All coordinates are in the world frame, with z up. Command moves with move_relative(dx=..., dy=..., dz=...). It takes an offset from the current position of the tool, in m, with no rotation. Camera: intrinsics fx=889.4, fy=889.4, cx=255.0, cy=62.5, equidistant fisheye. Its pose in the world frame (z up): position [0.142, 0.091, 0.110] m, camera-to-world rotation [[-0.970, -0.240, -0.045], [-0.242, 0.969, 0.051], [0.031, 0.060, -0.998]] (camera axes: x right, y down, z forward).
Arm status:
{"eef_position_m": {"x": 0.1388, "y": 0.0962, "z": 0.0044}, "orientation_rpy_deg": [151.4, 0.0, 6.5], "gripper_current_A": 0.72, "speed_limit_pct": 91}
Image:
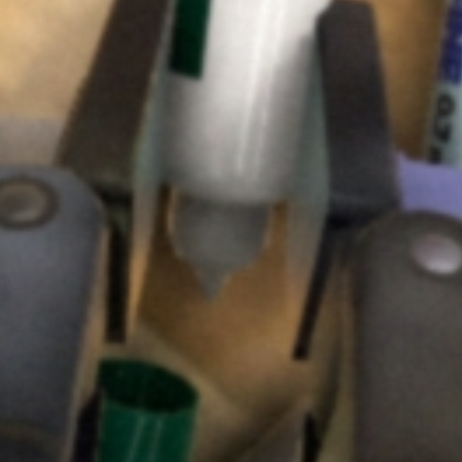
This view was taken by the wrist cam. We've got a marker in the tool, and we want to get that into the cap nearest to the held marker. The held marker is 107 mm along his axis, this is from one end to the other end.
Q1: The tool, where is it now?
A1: {"x": 0.1388, "y": 0.0962, "z": 0.0044}

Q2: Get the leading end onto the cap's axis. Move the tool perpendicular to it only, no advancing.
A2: move_relative(dx=0.0058, dy=0.0000, dz=0.0031)
